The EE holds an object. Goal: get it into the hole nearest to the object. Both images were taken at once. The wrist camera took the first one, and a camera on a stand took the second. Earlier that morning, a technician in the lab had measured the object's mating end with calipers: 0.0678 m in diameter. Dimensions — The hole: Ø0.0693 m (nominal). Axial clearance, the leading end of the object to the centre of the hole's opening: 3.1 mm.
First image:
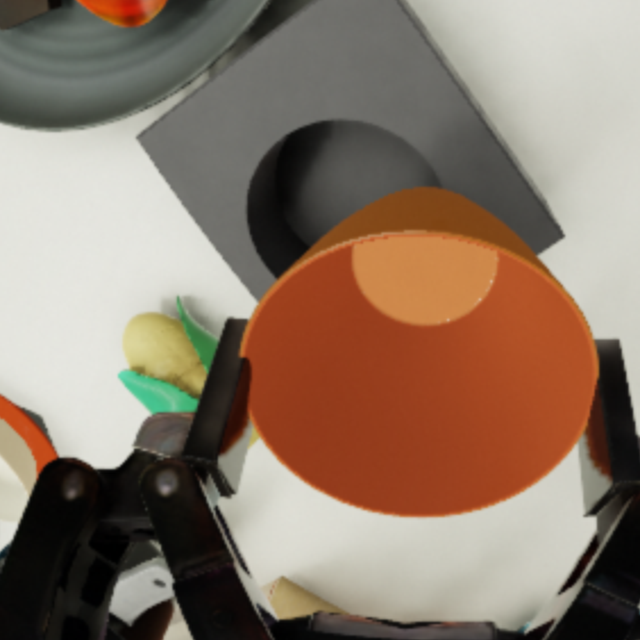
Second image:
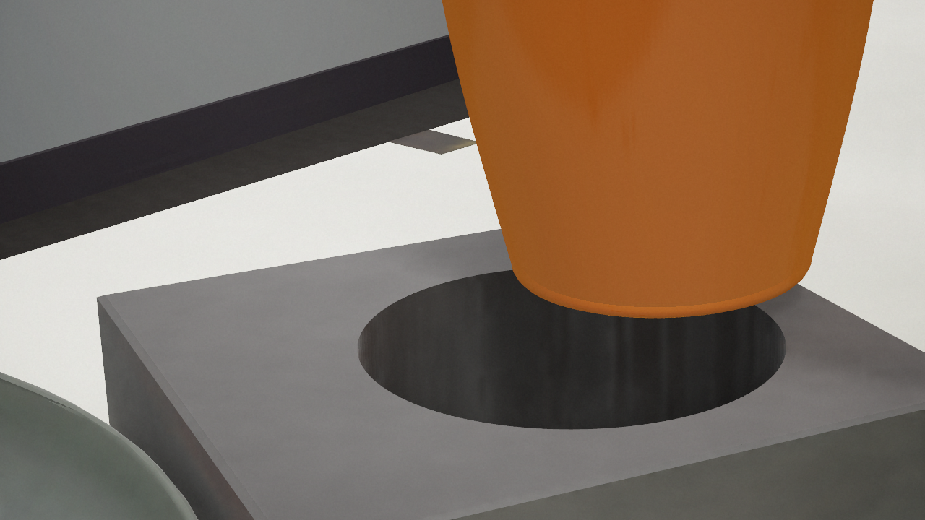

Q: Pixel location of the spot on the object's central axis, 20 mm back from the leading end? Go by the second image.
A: (658, 158)

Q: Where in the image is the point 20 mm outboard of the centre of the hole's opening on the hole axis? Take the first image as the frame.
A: (335, 243)

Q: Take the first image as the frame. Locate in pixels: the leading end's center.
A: (425, 259)

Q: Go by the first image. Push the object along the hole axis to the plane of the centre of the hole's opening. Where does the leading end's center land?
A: (425, 256)

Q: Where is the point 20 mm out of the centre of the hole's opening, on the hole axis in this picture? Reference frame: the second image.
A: (569, 222)

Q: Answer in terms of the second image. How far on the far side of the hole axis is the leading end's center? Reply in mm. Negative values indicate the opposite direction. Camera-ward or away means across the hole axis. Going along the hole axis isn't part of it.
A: 25.2

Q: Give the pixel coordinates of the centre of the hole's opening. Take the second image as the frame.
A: (570, 338)

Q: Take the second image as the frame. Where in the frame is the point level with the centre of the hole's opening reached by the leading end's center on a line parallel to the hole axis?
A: (660, 285)

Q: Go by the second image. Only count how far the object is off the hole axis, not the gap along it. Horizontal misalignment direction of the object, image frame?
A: right

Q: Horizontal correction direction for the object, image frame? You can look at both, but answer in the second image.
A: left

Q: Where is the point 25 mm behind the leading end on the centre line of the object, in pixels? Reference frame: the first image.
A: (423, 291)

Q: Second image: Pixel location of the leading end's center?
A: (660, 268)

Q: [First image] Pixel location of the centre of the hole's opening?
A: (345, 220)
